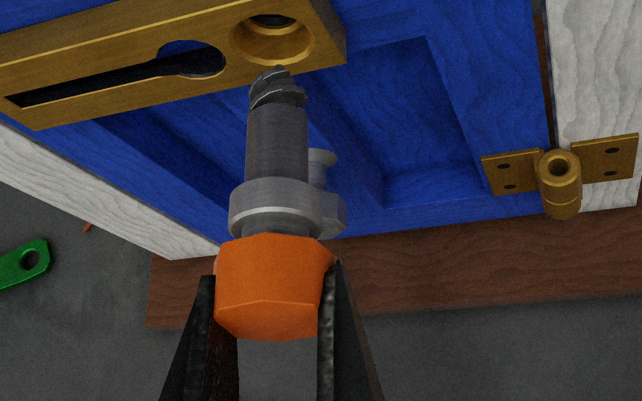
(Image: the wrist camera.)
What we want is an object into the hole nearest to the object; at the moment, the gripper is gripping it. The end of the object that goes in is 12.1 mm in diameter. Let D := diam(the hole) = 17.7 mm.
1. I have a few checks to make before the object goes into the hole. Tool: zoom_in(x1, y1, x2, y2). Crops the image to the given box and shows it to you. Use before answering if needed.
zoom_in(160, 0, 500, 340)
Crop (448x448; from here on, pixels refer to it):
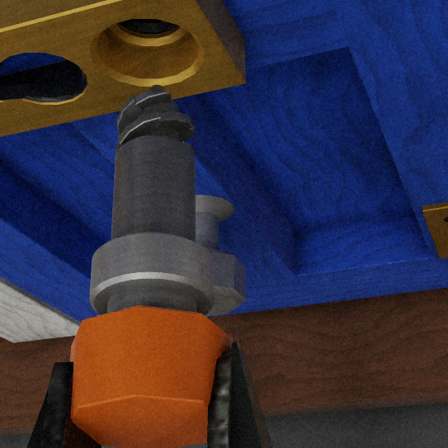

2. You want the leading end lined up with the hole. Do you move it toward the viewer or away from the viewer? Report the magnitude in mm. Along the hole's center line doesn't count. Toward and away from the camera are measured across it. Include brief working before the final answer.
Leading end at (157, 88), hole at (147, 52)
Gap along the axis ≈ 13.2 mm
Pushed straight in, it lands at (158, 18)
Its miss has a component of 34.5 px toward the viewer
Scale that way ≈ 3.64 px/mm
Offset = 34.5 / 3.64 = 9.5 mm
Answer: 9.5 mm away

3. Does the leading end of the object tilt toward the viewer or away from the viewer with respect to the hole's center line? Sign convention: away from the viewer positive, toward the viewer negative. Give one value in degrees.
7

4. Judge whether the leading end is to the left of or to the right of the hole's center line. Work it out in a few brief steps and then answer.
Leading end at (157, 88), hole at (147, 52)
Gap along the axis ≈ 13.2 mm
Pushed straight in, it lands at (158, 18)
Its miss has a component of 10.4 px to the right
Scale that way ≈ 5.96 px/mm
Offset = 10.4 / 5.96 = 1.7 mm
Answer: right

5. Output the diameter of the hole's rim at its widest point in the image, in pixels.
103

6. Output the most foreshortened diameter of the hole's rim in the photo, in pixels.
61

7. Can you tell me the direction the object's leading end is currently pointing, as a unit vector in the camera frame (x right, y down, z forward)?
[-0.01, -0.87, 0.48]

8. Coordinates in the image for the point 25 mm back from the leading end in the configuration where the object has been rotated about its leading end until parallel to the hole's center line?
(153, 233)

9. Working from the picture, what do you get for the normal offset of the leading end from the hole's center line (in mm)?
9.6
